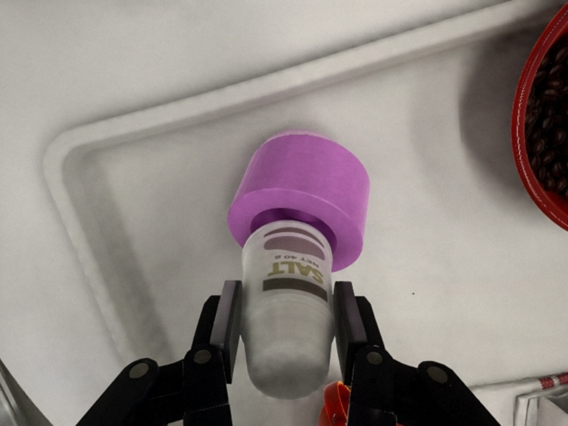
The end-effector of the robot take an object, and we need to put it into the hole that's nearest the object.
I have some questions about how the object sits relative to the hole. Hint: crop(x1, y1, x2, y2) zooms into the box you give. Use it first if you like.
crop(110, 86, 450, 426)
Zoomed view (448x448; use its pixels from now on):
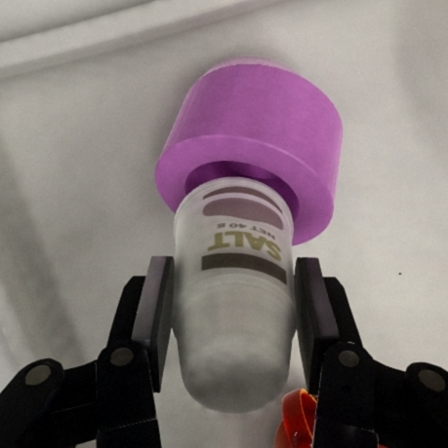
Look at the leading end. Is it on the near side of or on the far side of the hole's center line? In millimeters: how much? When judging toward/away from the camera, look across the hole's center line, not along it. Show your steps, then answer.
Leading end at [233, 228], hole at [241, 199]
Gap along the axis ≈ 13.1 mm
Pushed straight in, it lands at [240, 201]
Its miss has a component of 1.2 px to the far side
Scale that way ≈ 1.43 px/mm
Offset = 1.2 / 1.43 = 0.8 mm
Answer: 0.8 mm to the far side
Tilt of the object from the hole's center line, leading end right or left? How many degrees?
9° left
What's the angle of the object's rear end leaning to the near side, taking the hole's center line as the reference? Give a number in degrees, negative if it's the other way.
25
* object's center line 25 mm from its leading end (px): [233, 270]
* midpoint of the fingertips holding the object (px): [233, 272]
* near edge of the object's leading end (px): [242, 176]
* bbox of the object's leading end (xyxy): [174, 176, 292, 274]
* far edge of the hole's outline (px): [232, 229]
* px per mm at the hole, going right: 2.5
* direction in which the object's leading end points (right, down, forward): [0.00, -0.46, 0.89]
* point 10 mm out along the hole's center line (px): [235, 220]
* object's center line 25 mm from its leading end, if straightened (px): [217, 286]
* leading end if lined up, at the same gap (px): [233, 227]
